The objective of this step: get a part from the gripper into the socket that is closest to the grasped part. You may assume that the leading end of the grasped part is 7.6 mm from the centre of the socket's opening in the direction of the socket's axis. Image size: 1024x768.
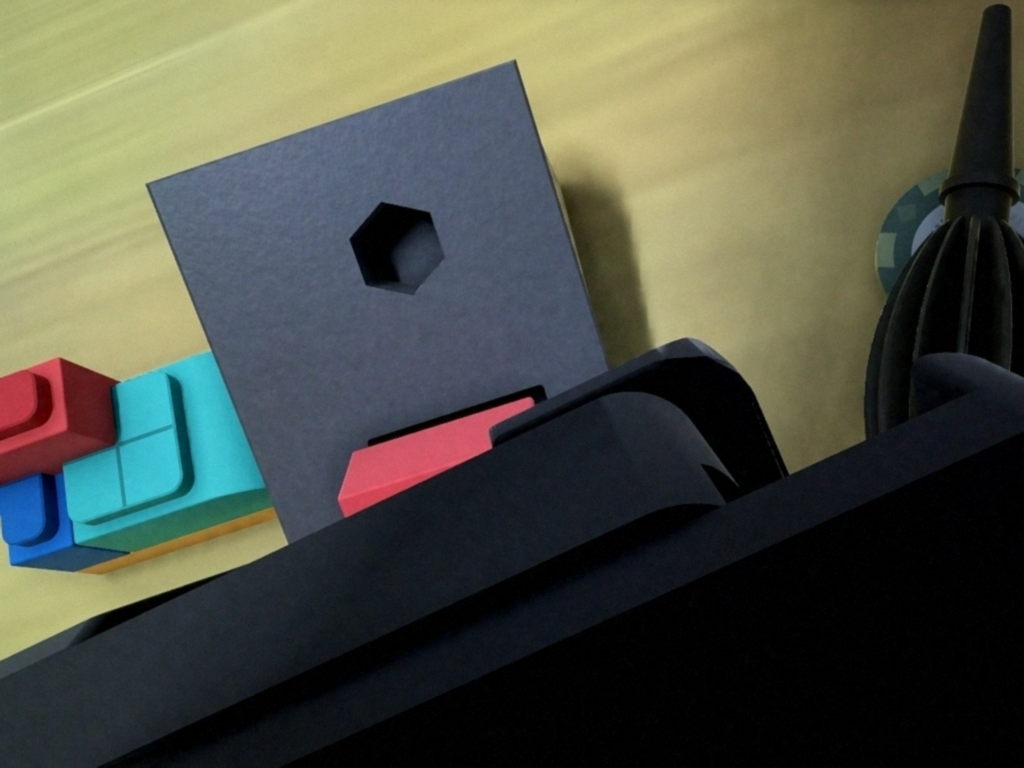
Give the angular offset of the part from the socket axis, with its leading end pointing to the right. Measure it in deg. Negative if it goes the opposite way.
-1.6
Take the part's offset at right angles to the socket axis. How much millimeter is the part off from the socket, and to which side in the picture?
2.1 mm to the left
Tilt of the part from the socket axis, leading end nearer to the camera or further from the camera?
nearer
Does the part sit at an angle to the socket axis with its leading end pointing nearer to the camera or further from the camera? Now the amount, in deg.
nearer, 4.4°
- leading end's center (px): [456, 465]
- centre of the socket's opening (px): [469, 455]
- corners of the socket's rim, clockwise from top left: [366, 440], [542, 383], [570, 469], [397, 524]
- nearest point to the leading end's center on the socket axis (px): [468, 467]
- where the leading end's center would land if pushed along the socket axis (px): [457, 453]
